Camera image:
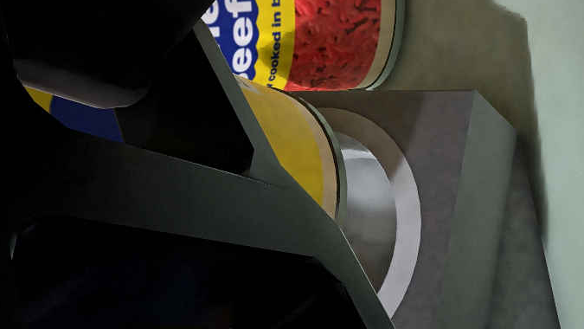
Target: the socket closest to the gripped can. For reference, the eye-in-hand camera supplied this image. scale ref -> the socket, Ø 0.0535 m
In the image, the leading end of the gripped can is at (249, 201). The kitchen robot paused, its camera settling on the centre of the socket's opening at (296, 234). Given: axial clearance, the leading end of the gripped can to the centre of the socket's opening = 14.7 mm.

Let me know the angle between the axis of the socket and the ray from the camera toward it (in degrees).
37 degrees

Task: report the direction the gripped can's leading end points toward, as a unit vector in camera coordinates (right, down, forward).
[0.59, 0.19, 0.79]

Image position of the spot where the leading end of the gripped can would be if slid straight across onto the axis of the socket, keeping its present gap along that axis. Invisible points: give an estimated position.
(259, 220)

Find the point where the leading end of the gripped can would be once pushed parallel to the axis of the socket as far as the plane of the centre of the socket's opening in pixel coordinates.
(286, 216)

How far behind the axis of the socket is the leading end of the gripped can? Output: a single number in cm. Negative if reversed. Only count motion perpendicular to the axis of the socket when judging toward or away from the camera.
0.50

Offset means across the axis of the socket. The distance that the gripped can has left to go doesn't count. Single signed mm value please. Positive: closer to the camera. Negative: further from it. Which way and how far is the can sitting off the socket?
-5.0

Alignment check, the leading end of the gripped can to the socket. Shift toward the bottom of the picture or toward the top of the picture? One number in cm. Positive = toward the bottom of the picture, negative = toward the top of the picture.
0.32

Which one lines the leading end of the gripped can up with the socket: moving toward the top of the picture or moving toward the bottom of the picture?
Down
